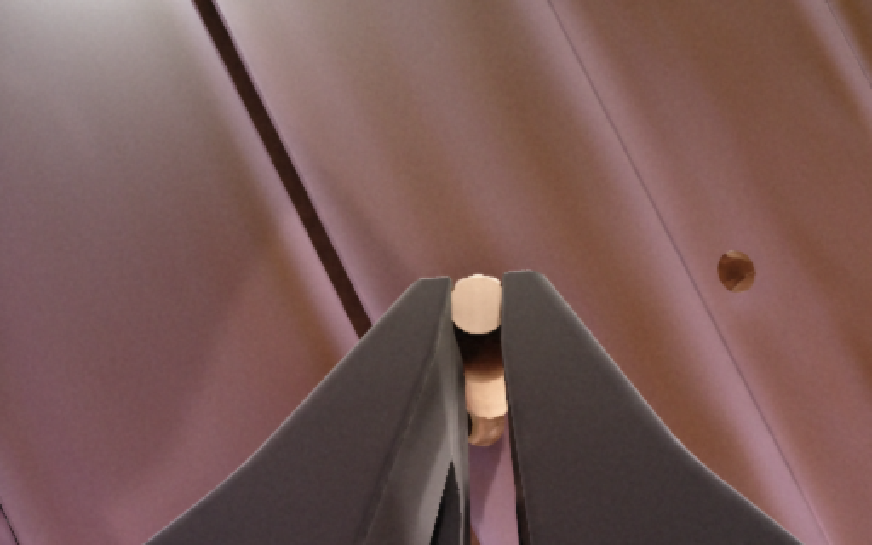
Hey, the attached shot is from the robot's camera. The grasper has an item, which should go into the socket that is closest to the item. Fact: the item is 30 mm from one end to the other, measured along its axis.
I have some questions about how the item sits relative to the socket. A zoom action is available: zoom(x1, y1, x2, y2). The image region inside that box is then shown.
zoom(310, 185, 670, 545)
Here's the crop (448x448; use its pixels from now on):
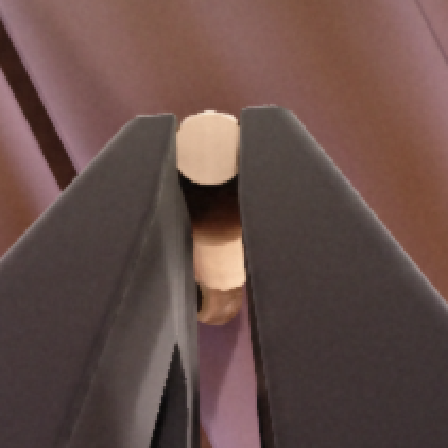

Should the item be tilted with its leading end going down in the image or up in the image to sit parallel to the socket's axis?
up

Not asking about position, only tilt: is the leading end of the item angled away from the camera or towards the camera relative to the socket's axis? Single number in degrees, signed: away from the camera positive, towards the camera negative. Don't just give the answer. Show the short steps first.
Leading end at (223, 259)
30 mm back along its center line: (210, 148)
If it were straight, that would be at (374, 231)
The difference has a component of 136.5 px towards the camera
At about 14.97 px/mm, that's 136.5 / 14.97 = 9.1 mm
Its back end leans asin(9.1 / 30) = 18° that way, so its leading end points away from the camera
Answer: 18

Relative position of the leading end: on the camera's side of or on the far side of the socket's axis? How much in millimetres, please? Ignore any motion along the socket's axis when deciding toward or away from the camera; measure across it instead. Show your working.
Leading end at (223, 259), socket at (214, 294)
Gap along the axis ≈ 5.2 mm
Pushed straight in, it lands at (205, 263)
Its miss has a component of 4.7 px towards the camera
Scale that way ≈ 10.5 px/mm
Offset = 4.7 / 10.5 = 0.4 mm
Answer: camera's side, 0.4 mm

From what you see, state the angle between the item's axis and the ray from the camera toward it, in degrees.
13 degrees

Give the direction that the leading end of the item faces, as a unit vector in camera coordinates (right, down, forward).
[0.08, 0.35, 0.93]
